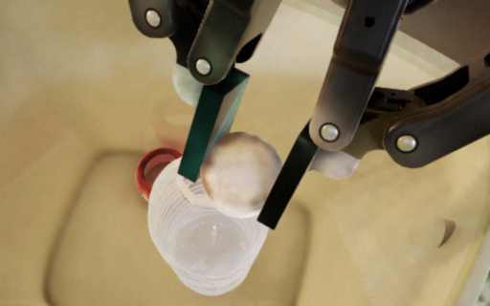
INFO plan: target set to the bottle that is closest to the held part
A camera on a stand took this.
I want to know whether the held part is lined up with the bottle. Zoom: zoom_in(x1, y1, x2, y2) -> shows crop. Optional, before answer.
zoom_in(130, 76, 360, 306)
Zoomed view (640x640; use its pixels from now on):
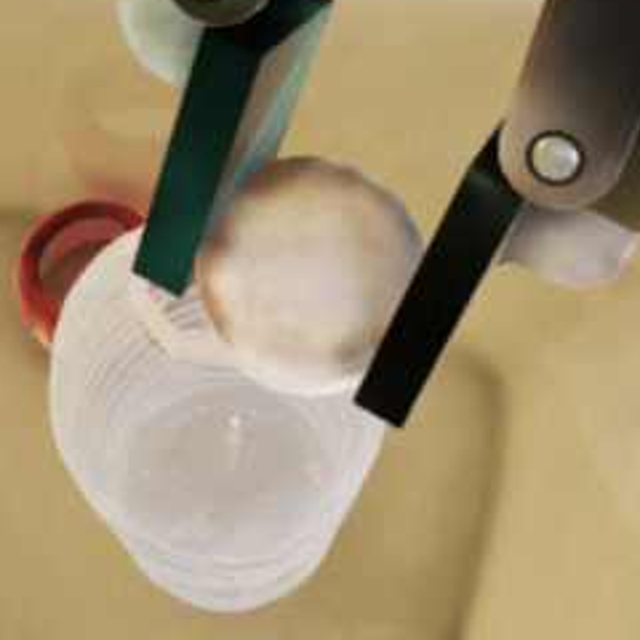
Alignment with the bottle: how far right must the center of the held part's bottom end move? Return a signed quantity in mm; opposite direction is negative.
-13
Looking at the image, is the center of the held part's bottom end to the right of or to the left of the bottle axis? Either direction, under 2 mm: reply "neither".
Right
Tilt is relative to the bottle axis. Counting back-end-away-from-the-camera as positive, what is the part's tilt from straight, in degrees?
-3 degrees
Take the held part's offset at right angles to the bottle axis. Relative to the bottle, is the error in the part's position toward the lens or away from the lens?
Toward the lens
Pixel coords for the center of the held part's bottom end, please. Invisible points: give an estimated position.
(310, 291)
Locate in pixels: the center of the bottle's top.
(212, 265)
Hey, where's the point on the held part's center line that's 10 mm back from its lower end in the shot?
(310, 268)
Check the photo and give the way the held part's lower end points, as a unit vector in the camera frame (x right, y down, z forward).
[-0.02, 0.35, 0.94]
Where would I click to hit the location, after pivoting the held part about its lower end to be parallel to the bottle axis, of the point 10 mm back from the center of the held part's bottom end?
(314, 264)
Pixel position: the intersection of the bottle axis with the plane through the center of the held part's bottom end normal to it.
(212, 256)
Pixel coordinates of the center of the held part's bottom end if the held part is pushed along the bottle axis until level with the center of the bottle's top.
(308, 300)
